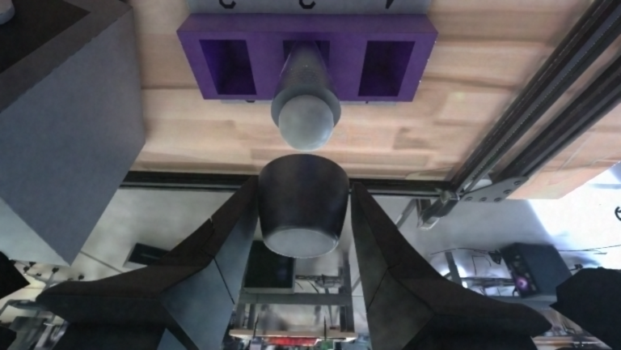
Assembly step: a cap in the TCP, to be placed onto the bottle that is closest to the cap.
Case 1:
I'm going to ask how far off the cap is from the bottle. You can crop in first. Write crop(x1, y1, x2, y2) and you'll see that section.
crop(200, 80, 390, 270)
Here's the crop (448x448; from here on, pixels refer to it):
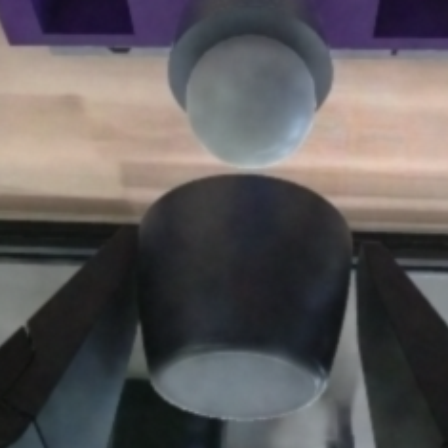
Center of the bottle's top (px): (249, 149)
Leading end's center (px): (245, 248)
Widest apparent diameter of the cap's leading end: 214 px
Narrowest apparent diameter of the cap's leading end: 132 px
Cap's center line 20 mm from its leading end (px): (240, 332)
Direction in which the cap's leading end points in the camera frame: [0.03, -0.76, 0.65]
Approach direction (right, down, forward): [0.02, -0.79, 0.61]
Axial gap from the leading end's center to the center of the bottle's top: 29.1 mm
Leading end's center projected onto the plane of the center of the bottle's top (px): (250, 150)
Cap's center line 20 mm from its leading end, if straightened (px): (241, 334)
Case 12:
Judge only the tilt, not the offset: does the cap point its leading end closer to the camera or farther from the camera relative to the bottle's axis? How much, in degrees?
3° farther
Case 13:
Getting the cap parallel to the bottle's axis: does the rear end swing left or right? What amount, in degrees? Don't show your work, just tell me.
1° right
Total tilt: 3°
